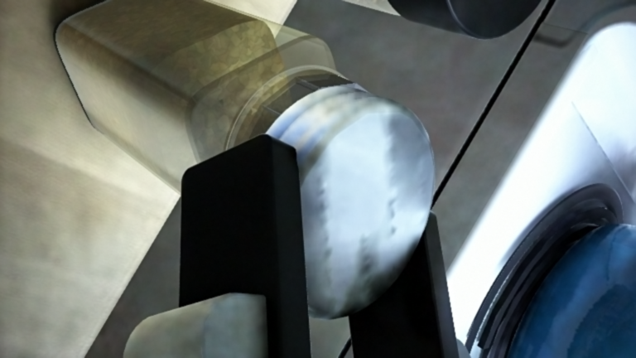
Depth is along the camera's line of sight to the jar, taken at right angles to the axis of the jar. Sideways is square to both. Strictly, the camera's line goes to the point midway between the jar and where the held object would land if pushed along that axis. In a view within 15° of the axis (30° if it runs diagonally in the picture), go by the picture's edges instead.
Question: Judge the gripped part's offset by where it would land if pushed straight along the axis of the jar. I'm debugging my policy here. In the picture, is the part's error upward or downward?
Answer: Downward
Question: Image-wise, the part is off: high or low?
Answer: Low
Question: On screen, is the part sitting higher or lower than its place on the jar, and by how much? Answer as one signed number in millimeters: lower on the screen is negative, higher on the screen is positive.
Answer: -6 mm
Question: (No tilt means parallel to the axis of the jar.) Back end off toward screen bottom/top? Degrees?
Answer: Toward screen top, 5°
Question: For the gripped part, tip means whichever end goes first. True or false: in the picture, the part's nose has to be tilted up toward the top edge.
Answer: True
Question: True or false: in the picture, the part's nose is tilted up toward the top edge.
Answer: False
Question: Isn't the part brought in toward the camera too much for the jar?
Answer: Yes
